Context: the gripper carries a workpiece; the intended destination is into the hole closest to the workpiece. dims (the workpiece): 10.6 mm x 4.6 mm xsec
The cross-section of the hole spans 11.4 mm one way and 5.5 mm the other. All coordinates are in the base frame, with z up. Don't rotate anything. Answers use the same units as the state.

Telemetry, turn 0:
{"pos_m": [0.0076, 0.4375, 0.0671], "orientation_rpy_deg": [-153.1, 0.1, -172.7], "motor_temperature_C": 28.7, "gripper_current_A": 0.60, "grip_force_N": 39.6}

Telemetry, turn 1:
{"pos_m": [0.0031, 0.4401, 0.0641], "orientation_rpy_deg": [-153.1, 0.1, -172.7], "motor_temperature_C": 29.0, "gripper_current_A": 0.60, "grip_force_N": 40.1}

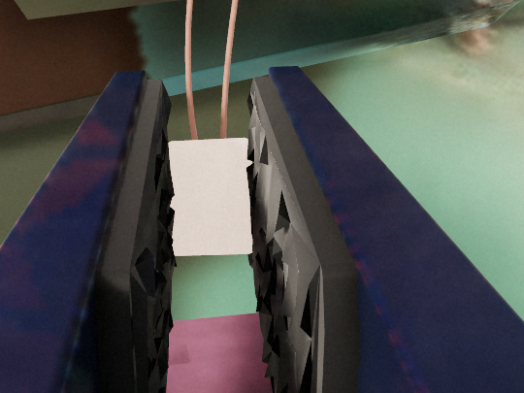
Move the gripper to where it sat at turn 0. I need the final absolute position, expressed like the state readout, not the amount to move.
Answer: [0.0076, 0.4375, 0.0671]

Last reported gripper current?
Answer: 0.60 A
